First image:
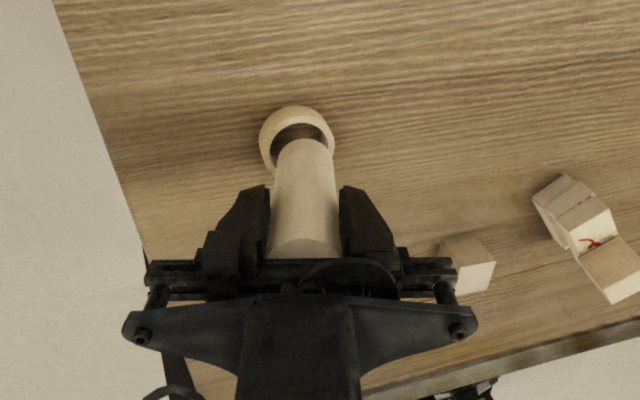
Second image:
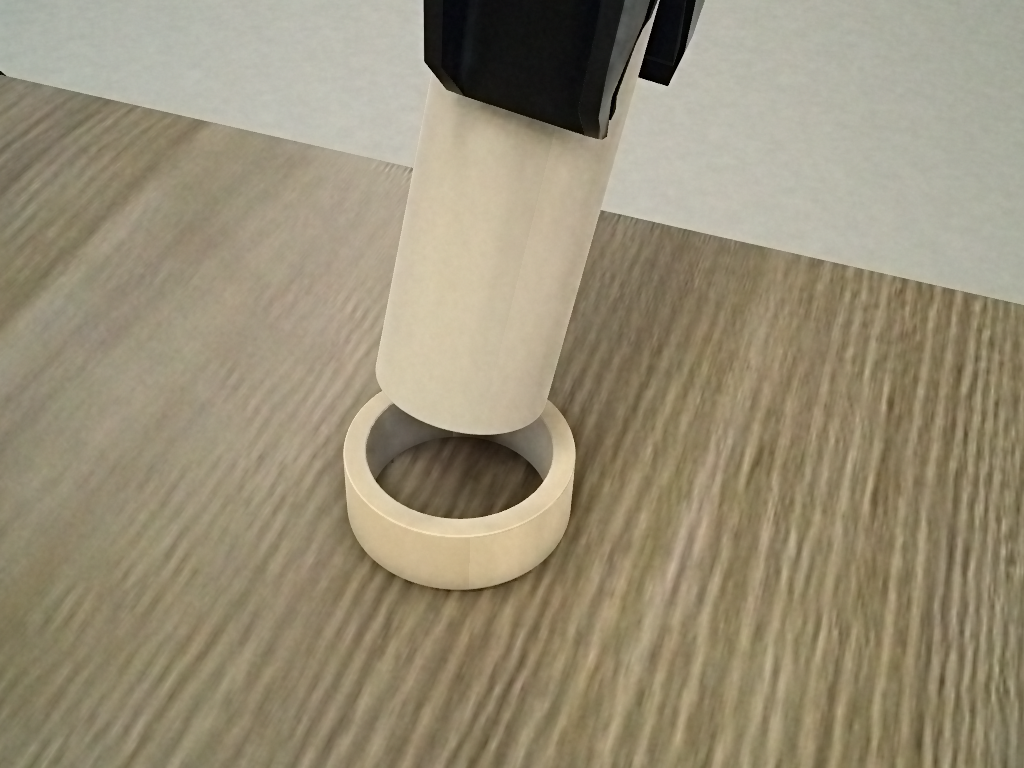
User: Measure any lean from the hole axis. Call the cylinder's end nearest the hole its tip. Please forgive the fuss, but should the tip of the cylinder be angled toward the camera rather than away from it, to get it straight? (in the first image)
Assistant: Yes
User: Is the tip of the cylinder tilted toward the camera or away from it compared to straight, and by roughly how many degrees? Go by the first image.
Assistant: Away from the camera, 10.2°
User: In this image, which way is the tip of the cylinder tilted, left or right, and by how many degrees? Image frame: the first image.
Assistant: Right, 10.2 degrees
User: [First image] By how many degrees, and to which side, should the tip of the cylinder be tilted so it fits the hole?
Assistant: 10.2° to the left
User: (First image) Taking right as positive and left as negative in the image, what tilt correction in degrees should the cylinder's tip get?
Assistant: -10.2°
